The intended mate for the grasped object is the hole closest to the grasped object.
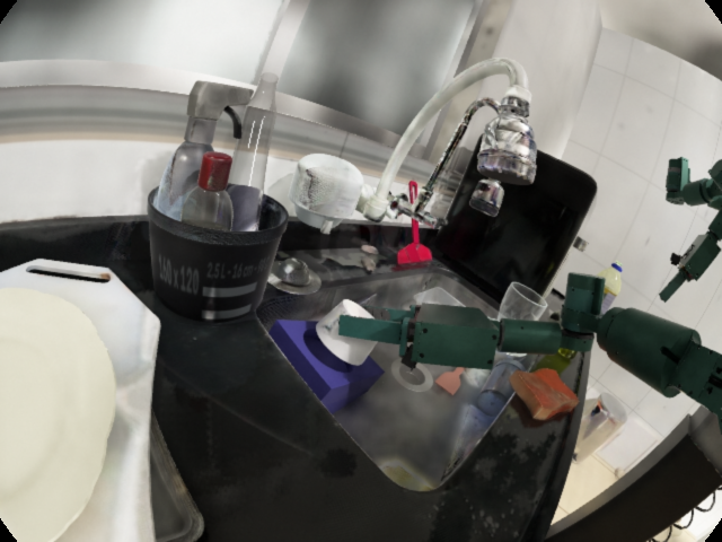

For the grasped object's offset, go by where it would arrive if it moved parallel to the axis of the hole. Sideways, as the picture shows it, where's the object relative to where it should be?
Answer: Too far right
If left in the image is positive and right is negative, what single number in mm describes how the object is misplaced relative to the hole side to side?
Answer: -5.2 mm
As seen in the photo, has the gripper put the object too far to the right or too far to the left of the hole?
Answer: It has put it too far to the right.
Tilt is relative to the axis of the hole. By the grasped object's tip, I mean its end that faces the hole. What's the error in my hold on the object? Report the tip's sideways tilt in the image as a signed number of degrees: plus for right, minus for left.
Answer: -3°
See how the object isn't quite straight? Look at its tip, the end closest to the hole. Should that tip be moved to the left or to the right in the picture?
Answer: Right
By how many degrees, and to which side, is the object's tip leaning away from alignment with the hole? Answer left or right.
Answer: 3 degrees, left
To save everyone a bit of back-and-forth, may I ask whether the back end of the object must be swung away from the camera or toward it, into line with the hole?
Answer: Toward
